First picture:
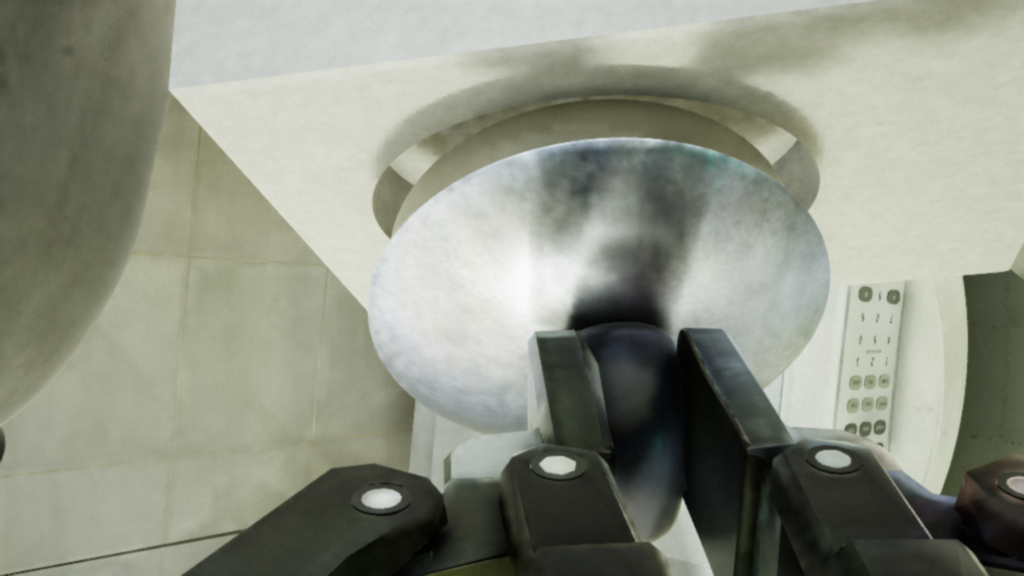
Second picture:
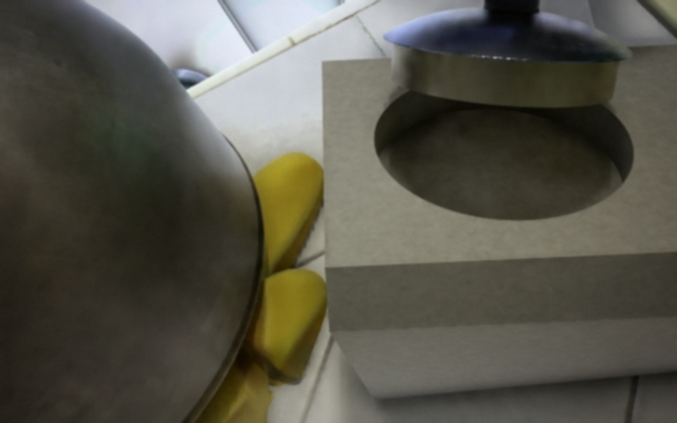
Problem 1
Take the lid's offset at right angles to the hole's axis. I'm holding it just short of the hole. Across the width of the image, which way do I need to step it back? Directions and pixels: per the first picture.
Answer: To the right.
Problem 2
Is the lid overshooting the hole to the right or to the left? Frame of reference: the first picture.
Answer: left
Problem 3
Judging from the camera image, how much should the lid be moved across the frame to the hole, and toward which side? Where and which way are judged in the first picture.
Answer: 1 mm toward the right
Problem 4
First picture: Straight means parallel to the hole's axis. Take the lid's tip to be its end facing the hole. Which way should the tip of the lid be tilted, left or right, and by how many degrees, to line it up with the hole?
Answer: Right, 3 degrees
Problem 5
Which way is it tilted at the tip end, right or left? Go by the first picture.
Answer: left
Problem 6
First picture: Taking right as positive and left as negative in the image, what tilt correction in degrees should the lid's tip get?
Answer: 3°
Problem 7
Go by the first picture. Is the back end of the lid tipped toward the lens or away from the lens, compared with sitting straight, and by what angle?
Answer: Toward the lens, 21°
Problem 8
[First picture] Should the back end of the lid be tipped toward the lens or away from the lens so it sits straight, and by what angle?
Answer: Away from the lens, 21°
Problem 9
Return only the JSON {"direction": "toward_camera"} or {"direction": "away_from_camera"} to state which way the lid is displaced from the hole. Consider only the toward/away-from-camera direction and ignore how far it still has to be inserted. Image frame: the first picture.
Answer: {"direction": "toward_camera"}
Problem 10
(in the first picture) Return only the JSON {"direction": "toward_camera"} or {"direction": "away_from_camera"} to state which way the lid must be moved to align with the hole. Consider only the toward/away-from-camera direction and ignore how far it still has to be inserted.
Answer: {"direction": "away_from_camera"}
